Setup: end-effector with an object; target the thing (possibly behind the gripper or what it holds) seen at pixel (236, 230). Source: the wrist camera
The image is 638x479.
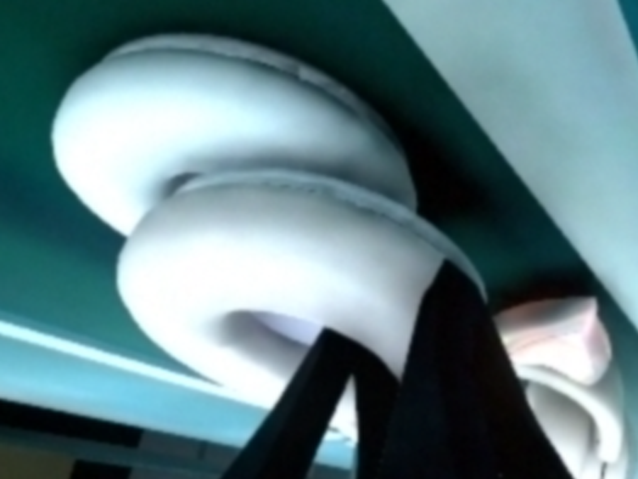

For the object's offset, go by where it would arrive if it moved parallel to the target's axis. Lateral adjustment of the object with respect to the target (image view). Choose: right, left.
Left
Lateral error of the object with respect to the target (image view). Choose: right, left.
Right
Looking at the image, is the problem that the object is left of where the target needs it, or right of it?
It's right of it.
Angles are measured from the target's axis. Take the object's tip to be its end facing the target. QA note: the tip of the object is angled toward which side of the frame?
Right
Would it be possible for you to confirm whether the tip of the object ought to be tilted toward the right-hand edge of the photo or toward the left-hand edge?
It ought to be tilted toward the left-hand edge.
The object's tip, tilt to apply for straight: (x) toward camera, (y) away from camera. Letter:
x
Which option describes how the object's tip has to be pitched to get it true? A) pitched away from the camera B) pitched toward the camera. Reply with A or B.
B
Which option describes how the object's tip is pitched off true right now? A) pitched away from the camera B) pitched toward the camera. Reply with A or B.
A
